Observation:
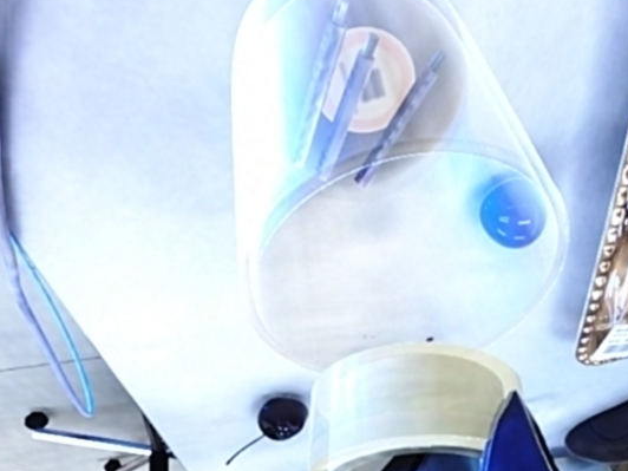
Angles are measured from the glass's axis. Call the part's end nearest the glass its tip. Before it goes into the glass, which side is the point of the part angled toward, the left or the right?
It's angled toward the right.

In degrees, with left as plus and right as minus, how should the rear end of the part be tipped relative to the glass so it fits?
-11°

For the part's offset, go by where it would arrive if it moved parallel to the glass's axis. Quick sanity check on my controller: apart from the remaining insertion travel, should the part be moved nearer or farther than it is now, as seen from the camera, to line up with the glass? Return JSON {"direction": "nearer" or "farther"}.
{"direction": "farther"}

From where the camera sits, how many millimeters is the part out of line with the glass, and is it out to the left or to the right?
5.3 mm, to the left
